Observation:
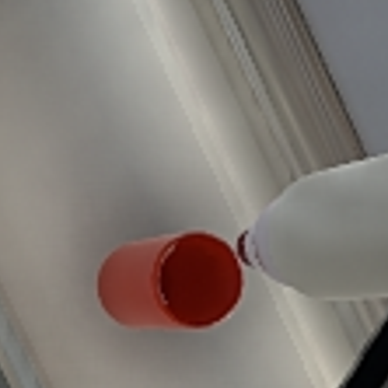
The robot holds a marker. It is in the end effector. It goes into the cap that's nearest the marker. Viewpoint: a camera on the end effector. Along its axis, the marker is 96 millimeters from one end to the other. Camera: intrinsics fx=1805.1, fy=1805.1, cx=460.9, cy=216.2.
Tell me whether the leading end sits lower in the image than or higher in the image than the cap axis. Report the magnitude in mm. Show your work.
Leading end at (244, 249), cap at (198, 280)
Gap along the axis ≈ 30.3 mm
Pushed straight in, it lands at (147, 259)
Its miss has a component of 24.7 px up in the image
Scale that way ≈ 9.16 px/mm
Offset = 24.7 / 9.16 = 2.7 mm
Final answer: 2.7 mm higher
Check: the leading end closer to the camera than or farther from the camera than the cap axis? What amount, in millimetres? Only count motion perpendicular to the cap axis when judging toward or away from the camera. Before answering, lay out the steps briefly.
Leading end at (244, 249), cap at (198, 280)
Gap along the axis ≈ 30.3 mm
Pushed straight in, it lands at (147, 259)
Its miss has a component of 48.9 px closer to the camera
Scale that way ≈ 8.82 px/mm
Offset = 48.9 / 8.82 = 5.5 mm
Final answer: 5.5 mm closer
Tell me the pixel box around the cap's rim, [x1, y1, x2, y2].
[159, 239, 237, 320]
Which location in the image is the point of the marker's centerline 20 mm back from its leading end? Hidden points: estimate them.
(326, 236)
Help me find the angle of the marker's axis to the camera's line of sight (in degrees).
20
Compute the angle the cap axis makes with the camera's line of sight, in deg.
19
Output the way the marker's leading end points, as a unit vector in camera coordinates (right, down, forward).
[-0.45, 0.07, 0.89]
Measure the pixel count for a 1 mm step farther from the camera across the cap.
8.7
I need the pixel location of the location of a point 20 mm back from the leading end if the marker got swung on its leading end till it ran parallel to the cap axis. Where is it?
(326, 240)
